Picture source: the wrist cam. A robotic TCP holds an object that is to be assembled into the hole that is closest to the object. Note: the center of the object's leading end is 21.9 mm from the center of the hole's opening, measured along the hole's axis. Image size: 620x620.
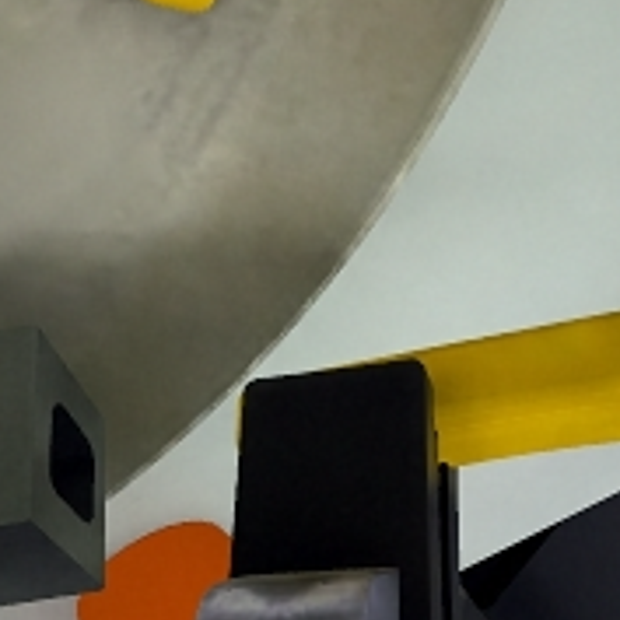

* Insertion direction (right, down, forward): [-0.99, 0.16, 0.03]
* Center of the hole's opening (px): (73, 464)
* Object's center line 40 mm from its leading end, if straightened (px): (564, 390)
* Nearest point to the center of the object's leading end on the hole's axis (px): (245, 437)
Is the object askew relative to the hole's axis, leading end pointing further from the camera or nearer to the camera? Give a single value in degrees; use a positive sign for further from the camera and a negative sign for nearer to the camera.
+12
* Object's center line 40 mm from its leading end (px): (572, 386)
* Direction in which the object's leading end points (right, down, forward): [-0.96, 0.15, 0.24]
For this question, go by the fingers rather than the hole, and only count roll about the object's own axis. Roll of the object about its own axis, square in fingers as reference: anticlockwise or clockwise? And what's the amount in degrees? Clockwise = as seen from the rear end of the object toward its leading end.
Clockwise, 1 degree
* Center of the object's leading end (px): (246, 441)
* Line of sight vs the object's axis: 70 degrees
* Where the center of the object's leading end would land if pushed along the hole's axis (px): (74, 469)
